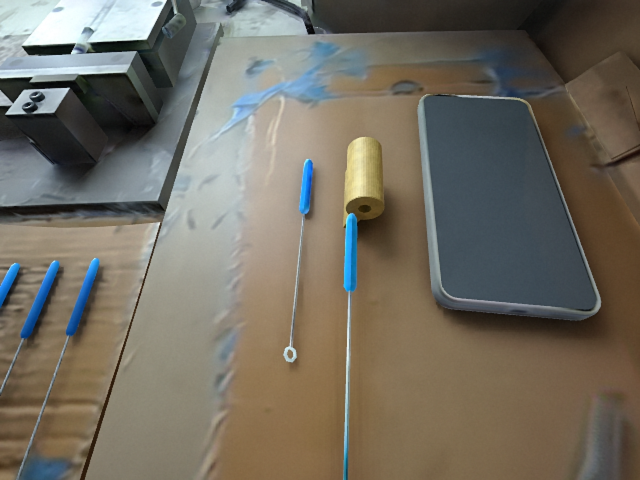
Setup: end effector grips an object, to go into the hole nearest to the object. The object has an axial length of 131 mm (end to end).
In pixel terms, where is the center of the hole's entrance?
(364, 208)
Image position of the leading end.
(351, 214)
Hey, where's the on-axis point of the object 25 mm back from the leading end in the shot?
(350, 254)
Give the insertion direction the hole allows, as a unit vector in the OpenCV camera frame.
[0.07, -0.85, 0.52]
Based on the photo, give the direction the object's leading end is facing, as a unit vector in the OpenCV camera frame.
[0.08, -0.82, 0.57]
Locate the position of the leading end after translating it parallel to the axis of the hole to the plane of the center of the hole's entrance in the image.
(352, 208)
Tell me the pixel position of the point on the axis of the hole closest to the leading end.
(364, 215)
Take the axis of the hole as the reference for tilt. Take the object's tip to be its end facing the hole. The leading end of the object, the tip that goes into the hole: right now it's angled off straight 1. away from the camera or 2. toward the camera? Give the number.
1
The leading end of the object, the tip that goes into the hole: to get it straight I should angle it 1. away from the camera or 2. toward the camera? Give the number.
2
